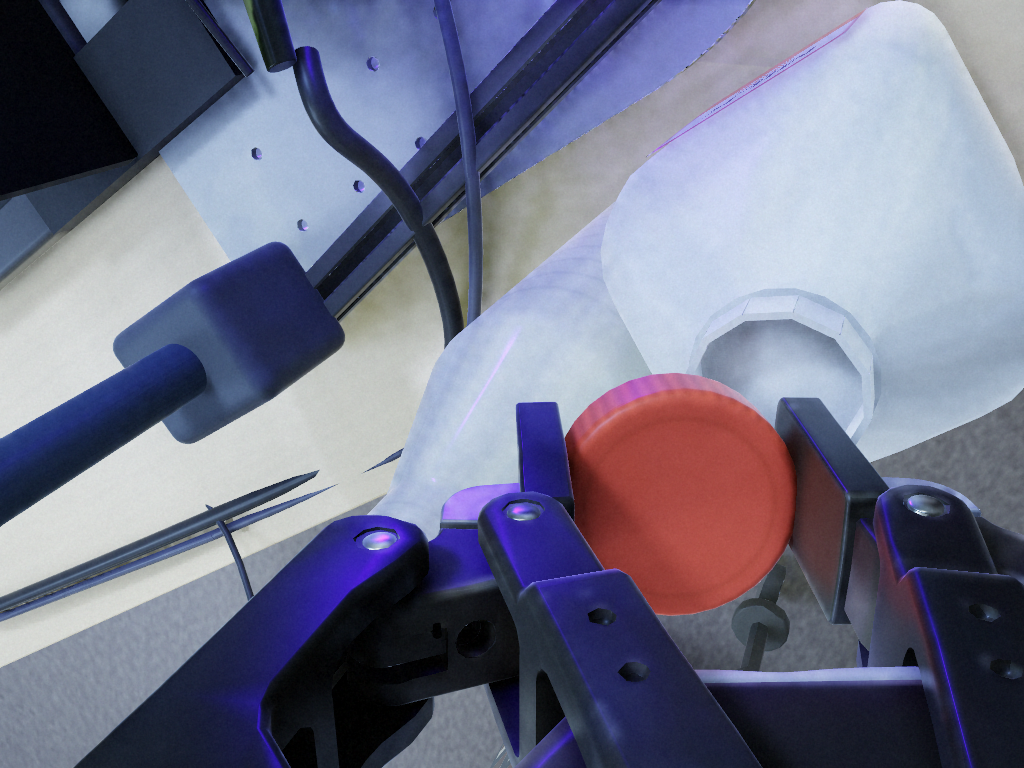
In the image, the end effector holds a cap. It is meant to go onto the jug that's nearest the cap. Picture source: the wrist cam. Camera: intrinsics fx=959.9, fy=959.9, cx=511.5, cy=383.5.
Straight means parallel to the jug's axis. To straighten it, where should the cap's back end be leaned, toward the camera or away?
It should be leaned away from the camera.
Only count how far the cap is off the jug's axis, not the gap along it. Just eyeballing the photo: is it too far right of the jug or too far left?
It's too far left.
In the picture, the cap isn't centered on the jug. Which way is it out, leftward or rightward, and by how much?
Leftward, 12.2 mm
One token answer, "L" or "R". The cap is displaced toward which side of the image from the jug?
L
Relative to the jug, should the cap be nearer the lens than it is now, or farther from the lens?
Nearer
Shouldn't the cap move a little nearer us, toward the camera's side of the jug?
Yes
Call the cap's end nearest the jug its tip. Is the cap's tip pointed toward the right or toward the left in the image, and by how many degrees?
Toward the left, 19°
